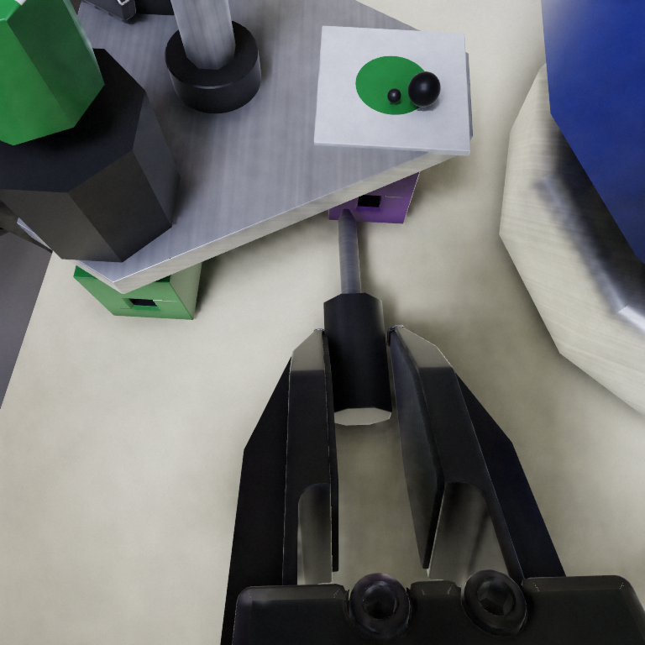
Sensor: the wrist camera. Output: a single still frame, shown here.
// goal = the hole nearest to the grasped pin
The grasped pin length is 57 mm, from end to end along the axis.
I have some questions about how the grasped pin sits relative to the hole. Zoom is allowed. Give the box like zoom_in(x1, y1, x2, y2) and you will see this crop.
zoom_in(280, 170, 460, 350)
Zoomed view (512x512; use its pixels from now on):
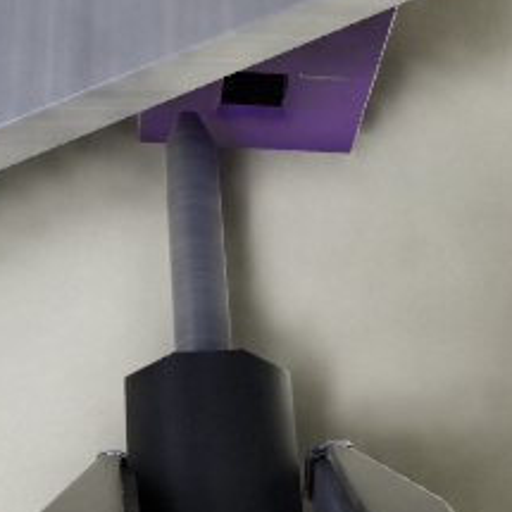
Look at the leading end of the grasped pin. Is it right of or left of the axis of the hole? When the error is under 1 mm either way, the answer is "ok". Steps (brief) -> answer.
Leading end at (187, 115), hole at (254, 93)
Gap along the axis ≈ 3.5 mm
Pushed straight in, it lands at (189, 83)
Its miss has a component of 65.3 px left
Scale that way ≈ 10.4 px/mm
Offset = 65.3 / 10.4 = 6.3 mm
Answer: Left
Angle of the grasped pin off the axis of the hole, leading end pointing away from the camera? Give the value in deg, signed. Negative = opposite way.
6
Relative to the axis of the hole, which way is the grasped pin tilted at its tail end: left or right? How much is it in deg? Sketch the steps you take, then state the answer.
Leading end at (187, 115)
30 mm back along its center line: (206, 395)
If it were straight, that would be at (172, 409)
The difference has a component of 33.1 px right
At about 11.48 px/mm, that's 33.1 / 11.48 = 2.9 mm
Its tail end leans asin(2.9 / 30) = 6° that way, so its leading end points left
Answer: Right, 6 deg
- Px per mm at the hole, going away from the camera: 5.8
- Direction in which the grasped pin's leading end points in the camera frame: [-0.03, -0.90, 0.44]
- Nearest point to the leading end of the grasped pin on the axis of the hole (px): (253, 125)
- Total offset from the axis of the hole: 6.4 mm
